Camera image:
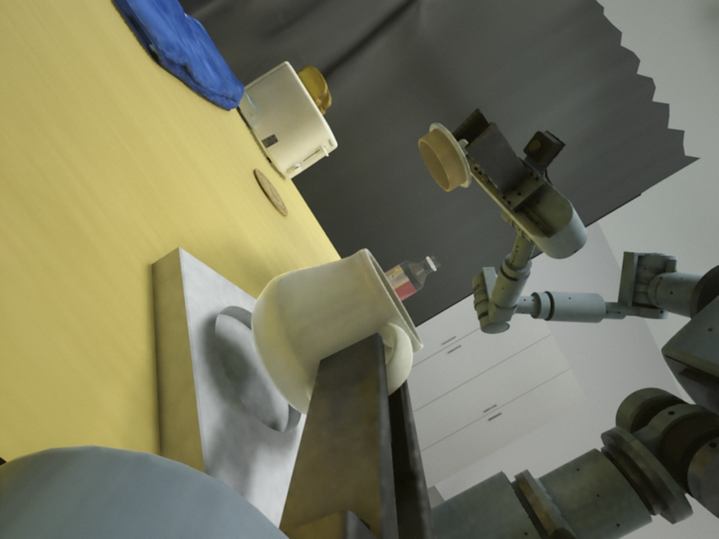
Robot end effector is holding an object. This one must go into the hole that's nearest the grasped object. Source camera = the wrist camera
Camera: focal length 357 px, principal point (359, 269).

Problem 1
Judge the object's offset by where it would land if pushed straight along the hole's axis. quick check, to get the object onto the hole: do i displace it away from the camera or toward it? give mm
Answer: away from the camera, 12 mm
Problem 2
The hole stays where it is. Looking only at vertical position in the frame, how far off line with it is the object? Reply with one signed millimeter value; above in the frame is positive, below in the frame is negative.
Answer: -4 mm
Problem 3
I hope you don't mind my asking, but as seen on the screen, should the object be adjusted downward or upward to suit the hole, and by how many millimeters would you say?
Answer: Upward, 4 mm
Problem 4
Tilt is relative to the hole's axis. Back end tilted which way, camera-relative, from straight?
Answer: Toward the camera.
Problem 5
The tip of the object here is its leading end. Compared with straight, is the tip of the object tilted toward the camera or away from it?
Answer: The tip is tilted 2° away from the camera.
